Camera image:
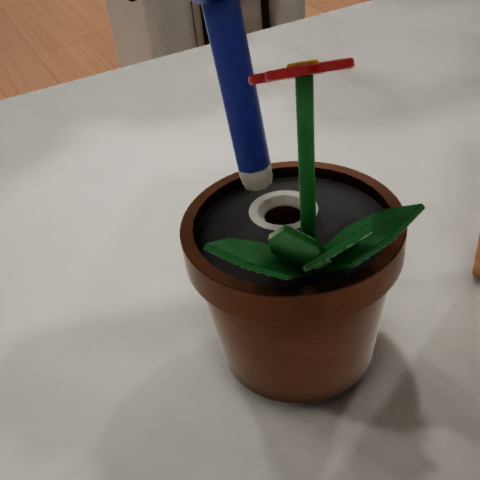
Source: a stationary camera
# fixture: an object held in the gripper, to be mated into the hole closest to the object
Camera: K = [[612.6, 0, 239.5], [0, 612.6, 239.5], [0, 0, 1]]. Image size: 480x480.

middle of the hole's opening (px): (283, 209)
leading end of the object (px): (257, 184)
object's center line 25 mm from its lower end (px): (242, 111)
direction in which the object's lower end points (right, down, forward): [0.19, 0.81, 0.55]
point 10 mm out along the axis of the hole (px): (281, 182)
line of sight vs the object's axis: 61 degrees
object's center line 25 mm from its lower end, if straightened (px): (251, 112)
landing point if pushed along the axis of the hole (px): (259, 200)
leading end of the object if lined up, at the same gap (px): (282, 193)
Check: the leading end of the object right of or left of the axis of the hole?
left
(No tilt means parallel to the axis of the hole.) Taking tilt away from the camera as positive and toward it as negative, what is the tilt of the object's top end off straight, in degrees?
+4°
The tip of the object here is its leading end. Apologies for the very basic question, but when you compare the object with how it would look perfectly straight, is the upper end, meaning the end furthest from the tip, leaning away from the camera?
Yes
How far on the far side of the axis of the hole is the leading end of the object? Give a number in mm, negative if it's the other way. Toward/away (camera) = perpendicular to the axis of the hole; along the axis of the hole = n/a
6.3
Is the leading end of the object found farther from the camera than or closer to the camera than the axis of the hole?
farther
